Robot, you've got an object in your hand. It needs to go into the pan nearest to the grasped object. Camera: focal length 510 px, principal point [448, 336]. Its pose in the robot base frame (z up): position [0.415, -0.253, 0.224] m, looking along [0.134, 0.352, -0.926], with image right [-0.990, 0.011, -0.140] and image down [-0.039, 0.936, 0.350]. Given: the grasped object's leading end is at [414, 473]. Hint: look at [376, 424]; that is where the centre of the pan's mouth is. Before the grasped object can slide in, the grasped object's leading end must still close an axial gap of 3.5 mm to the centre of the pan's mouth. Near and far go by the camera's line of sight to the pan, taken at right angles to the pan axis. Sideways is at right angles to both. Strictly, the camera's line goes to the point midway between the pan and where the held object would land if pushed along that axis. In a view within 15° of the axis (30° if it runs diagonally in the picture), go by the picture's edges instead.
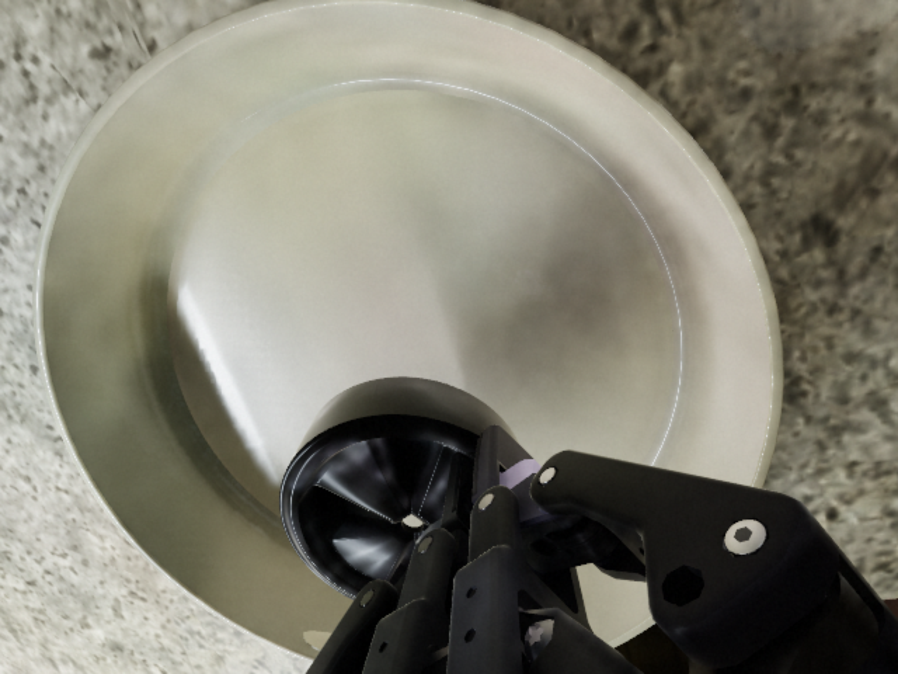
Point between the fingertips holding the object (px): [495, 459]
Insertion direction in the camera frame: [0.14, -0.35, 0.93]
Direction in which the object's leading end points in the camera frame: [0.07, -0.39, 0.92]
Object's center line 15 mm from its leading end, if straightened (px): [406, 498]
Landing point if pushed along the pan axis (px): [416, 467]

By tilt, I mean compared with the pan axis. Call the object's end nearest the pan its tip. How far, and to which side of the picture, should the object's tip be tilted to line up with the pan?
5° to the right

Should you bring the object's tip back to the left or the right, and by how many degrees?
The right, 5°

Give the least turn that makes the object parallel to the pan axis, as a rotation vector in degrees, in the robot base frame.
[2, 4, 0]

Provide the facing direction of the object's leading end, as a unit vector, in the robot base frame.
[0.07, -0.04, -1.00]

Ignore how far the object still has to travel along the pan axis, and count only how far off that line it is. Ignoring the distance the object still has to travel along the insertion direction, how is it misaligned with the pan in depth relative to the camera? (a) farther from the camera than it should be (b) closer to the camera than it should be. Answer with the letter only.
a

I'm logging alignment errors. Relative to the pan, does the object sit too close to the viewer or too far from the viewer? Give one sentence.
It sits too far from the viewer.

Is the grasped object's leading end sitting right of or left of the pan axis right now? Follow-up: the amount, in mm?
Right, 21.1 mm

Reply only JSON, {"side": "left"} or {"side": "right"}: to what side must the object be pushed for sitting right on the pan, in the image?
{"side": "left"}

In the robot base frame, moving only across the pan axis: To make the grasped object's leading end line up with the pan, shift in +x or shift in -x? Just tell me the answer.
+x

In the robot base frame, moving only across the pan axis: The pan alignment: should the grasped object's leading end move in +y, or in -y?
-y
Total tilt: 5 degrees
